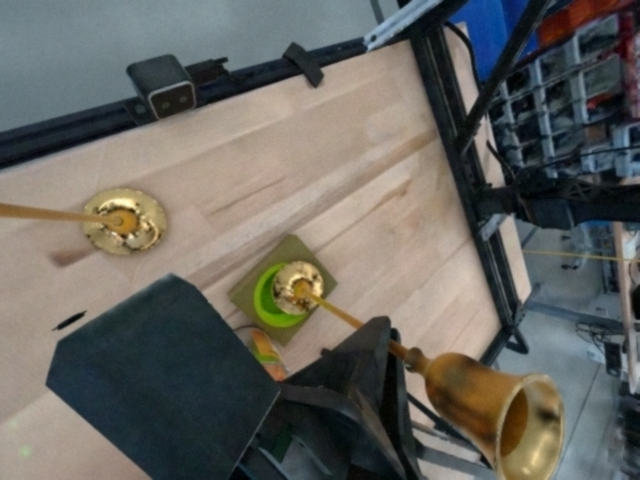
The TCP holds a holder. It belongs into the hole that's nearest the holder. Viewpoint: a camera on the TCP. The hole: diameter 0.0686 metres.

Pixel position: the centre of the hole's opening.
[287, 294]
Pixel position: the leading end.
[298, 287]
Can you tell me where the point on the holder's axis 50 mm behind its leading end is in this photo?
[310, 295]
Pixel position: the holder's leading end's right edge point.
[322, 284]
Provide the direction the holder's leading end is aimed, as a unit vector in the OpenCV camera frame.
[-0.36, 0.03, 0.93]
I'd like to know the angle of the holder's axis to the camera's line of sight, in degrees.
19 degrees
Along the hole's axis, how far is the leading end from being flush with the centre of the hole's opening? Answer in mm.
Unclear at this size: roughly 0 to 22 mm. A closer look would settle it.
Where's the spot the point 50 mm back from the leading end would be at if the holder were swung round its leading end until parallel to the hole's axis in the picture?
[315, 298]
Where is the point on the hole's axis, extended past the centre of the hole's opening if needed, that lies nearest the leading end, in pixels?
[288, 295]
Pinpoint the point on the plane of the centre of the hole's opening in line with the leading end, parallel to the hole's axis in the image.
[296, 286]
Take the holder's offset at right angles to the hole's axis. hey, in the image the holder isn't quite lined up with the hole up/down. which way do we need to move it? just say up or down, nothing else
down
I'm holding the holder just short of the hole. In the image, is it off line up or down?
up
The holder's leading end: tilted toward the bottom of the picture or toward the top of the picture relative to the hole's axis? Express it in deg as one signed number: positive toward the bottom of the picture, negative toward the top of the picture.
4
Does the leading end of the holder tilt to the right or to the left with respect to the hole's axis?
Right
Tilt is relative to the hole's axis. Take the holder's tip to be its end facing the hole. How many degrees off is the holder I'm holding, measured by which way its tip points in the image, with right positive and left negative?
6°
